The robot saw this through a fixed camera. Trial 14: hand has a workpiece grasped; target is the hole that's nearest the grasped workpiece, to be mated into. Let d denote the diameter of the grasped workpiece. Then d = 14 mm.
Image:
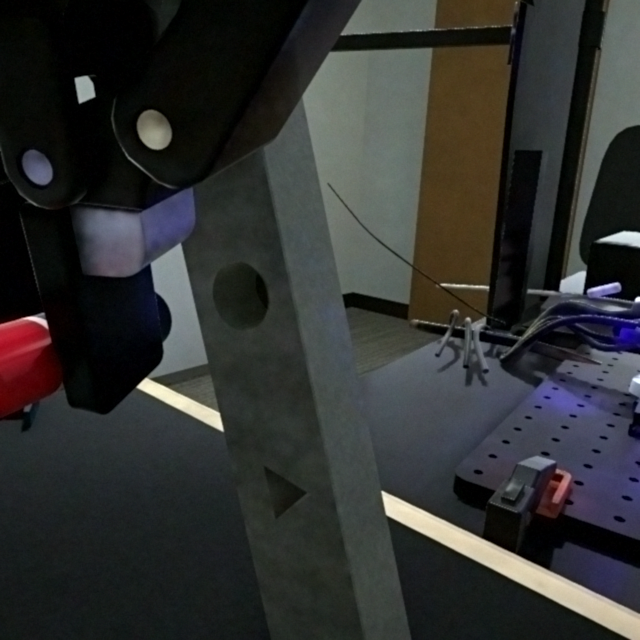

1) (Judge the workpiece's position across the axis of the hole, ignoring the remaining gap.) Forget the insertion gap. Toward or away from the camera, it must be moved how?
Toward the camera

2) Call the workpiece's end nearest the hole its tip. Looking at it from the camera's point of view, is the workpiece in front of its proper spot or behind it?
behind

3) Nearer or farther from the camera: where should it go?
nearer

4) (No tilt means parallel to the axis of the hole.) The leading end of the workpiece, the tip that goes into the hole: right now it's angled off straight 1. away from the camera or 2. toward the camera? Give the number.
1

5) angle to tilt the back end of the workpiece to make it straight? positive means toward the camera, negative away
-14°

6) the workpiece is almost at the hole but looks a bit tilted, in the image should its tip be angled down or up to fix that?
its tip should be angled down.
